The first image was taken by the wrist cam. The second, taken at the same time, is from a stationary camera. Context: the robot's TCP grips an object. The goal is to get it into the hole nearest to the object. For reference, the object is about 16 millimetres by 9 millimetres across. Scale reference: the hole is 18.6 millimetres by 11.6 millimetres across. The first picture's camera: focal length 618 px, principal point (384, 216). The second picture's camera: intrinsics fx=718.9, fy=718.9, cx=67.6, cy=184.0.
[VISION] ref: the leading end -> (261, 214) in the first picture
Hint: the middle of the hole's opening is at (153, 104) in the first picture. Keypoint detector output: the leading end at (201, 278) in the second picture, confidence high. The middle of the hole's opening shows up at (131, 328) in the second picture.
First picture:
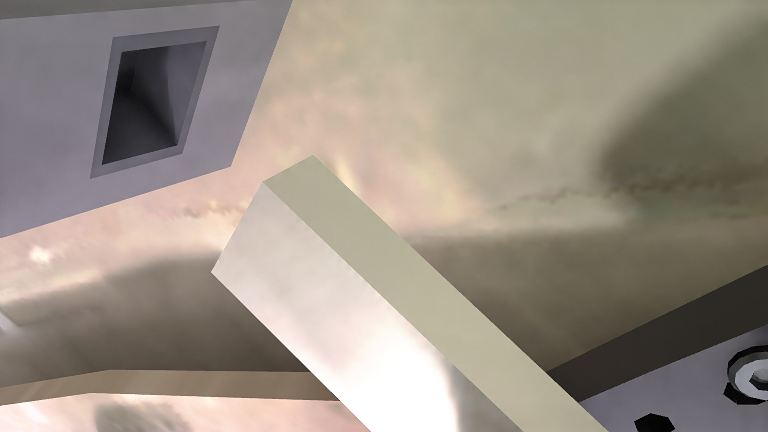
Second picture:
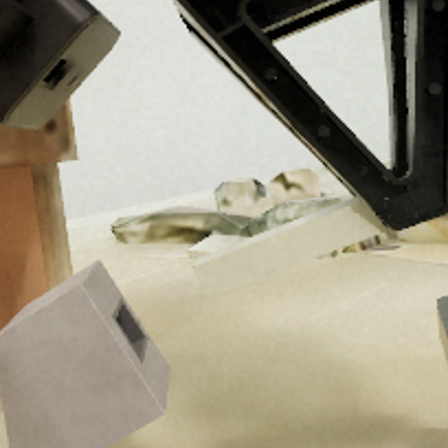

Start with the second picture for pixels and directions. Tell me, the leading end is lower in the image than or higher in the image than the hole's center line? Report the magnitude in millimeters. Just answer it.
2 mm higher

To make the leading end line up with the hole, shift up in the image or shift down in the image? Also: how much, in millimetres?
2 mm down

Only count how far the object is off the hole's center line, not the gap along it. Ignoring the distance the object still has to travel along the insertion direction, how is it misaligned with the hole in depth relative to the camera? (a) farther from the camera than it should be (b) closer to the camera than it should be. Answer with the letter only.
a

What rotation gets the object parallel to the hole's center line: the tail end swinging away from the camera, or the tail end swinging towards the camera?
away

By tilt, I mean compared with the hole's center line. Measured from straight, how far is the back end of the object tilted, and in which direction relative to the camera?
2°, toward the camera

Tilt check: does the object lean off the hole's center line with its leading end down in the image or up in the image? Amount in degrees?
10 deg up

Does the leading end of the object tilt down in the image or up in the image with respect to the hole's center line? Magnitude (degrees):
10 deg up

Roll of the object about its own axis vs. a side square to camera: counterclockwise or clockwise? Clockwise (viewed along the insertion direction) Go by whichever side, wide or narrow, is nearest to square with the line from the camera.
counterclockwise
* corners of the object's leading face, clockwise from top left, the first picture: (262, 181), (313, 154), (260, 240), (210, 272)
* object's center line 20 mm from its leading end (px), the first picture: (387, 336)
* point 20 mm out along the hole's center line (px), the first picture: (244, 212)
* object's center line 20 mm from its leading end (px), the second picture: (271, 251)
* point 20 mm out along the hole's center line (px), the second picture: (193, 290)
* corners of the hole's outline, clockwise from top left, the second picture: (122, 302), (145, 336), (140, 357), (115, 319)
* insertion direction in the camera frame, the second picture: [-0.82, 0.54, 0.19]
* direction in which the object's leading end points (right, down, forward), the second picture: [-0.89, 0.39, 0.25]
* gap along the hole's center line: 23 mm
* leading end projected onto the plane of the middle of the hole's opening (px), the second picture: (130, 321)
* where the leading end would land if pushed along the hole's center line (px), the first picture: (149, 83)
